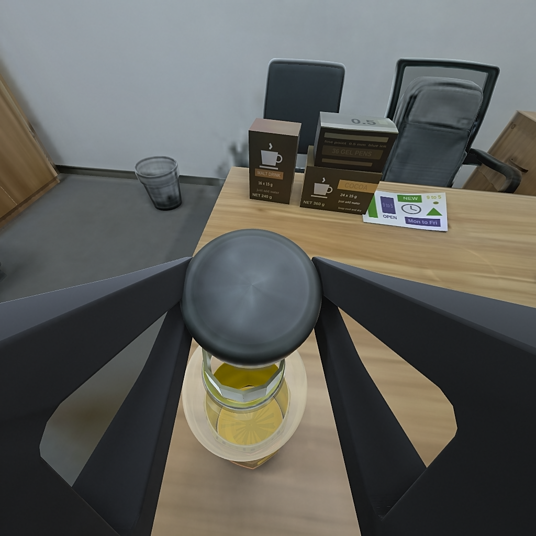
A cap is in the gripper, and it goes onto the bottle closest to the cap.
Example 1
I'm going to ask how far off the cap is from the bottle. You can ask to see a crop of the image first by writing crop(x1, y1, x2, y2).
crop(150, 170, 360, 380)
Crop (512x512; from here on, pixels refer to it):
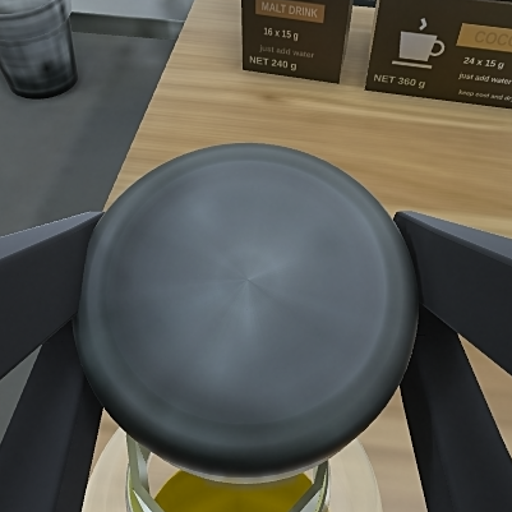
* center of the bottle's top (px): [230, 433]
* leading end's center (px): [249, 324]
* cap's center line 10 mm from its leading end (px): [248, 302]
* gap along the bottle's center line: 29 mm
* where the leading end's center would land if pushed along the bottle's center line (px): [250, 410]
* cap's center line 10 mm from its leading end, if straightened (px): [248, 283]

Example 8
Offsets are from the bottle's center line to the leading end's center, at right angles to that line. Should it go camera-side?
Yes.

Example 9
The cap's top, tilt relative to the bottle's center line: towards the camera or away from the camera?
towards

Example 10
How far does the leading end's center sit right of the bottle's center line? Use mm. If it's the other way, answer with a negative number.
4
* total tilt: 16°
